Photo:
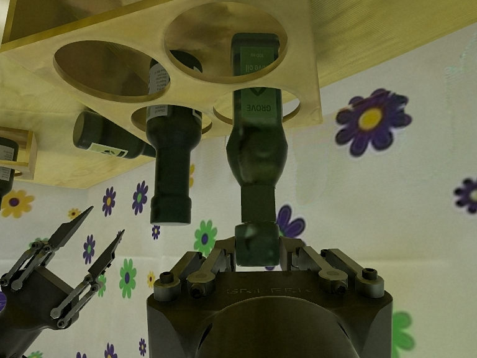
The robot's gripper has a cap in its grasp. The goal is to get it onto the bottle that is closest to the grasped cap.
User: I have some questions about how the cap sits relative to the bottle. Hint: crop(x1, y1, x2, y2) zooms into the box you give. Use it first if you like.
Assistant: crop(210, 170, 310, 270)
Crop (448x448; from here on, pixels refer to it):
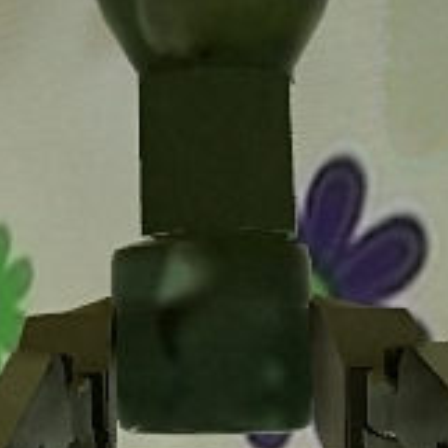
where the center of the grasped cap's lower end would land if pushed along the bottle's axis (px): (209, 236)
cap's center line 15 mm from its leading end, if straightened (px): (212, 339)
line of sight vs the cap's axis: 85°
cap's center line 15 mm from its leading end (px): (212, 339)
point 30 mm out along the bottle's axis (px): (226, 430)
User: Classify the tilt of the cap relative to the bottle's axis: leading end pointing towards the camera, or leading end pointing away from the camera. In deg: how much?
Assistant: 1° towards
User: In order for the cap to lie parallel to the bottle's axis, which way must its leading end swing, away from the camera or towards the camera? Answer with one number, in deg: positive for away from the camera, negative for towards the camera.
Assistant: 1
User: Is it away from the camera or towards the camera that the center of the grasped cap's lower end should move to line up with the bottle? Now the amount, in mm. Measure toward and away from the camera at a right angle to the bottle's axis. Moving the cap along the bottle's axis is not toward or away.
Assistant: Hard to tell from this view: somewhere between 6.0 mm towards and 12.0 mm away. I'd look again from closer, or from another side.
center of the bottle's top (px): (220, 237)
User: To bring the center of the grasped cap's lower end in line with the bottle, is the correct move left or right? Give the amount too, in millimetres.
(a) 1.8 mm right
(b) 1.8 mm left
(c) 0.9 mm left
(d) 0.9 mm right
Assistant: a
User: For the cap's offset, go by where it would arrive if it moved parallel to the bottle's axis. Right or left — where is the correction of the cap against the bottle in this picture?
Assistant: Right
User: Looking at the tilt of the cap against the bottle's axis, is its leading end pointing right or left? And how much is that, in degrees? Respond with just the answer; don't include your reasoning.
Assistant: 0°
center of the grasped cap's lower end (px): (209, 243)
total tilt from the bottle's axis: 1°
